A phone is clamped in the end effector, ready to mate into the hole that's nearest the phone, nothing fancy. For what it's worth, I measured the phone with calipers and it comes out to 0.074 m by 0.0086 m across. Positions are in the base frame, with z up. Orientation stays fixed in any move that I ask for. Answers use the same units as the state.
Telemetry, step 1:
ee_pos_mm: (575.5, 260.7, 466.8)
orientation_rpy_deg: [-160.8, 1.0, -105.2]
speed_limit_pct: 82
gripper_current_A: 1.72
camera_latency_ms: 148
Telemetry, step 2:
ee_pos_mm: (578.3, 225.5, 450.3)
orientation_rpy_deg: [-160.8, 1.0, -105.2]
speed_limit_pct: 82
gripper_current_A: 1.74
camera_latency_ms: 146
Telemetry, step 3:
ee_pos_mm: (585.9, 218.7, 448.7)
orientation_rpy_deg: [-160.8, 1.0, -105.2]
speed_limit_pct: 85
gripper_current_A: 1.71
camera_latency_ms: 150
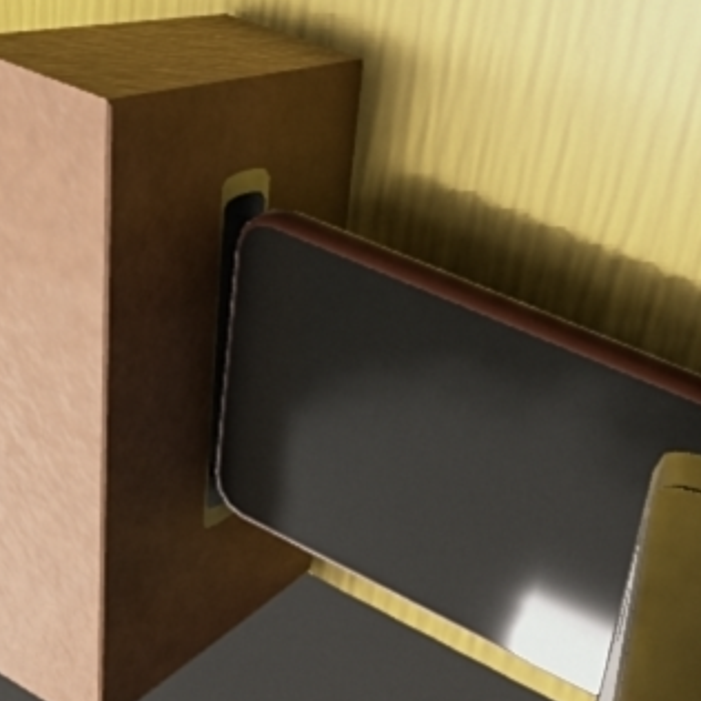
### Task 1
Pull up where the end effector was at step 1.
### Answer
(575.5, 260.7, 466.8)
